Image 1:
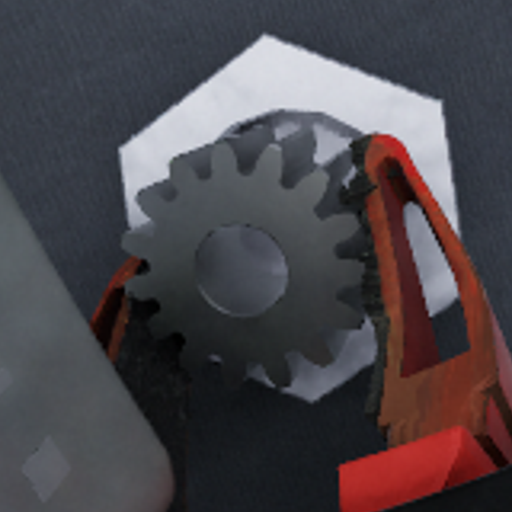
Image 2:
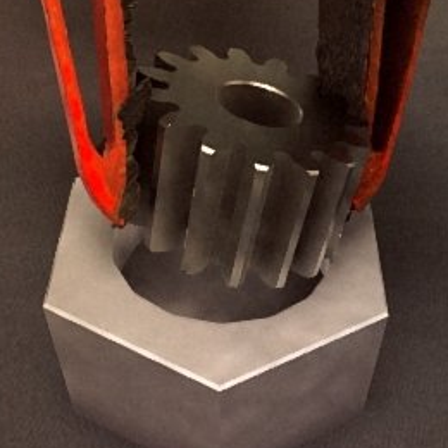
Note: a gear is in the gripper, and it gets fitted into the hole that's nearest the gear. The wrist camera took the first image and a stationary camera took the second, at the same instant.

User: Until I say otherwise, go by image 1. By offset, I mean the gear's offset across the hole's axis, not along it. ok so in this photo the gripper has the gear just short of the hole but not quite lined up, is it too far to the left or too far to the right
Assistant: too far to the left

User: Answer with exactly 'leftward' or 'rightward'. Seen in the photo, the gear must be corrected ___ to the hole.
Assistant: rightward

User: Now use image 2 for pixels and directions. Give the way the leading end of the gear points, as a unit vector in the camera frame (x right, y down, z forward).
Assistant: [-0.29, 0.68, 0.68]

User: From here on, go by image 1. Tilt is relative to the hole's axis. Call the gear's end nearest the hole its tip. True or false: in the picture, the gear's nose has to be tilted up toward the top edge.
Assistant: False

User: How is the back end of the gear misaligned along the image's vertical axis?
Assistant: Tilted down

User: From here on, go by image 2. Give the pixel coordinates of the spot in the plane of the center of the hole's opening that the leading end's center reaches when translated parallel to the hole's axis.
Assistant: (233, 236)

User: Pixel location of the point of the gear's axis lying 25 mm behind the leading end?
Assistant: (259, 104)

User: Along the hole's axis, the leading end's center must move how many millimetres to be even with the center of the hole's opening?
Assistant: 4.5 mm

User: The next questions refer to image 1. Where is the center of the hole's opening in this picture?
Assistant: (290, 222)

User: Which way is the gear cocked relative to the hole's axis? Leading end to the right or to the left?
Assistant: Right

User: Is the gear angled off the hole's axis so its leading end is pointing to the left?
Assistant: No

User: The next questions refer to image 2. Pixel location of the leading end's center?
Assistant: (233, 219)

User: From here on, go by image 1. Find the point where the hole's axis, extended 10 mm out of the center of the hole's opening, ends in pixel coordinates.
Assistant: (285, 228)

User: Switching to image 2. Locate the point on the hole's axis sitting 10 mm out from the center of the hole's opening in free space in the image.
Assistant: (224, 203)

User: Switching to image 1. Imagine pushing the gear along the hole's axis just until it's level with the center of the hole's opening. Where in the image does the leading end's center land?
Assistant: (282, 232)

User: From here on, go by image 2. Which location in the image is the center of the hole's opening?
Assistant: (224, 241)

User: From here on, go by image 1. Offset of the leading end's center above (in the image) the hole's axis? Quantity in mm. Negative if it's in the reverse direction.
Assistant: -2.0

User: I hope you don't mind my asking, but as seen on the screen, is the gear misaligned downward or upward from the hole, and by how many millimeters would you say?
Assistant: Downward, 2.0 mm

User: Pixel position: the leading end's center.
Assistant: (279, 235)

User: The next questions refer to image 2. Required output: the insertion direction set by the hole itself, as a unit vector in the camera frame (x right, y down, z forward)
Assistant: [-0.13, 0.62, 0.78]

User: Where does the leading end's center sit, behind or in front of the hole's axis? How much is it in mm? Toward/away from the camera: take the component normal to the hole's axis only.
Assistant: Behind, 1.8 mm

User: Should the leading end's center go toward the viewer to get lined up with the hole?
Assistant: Yes
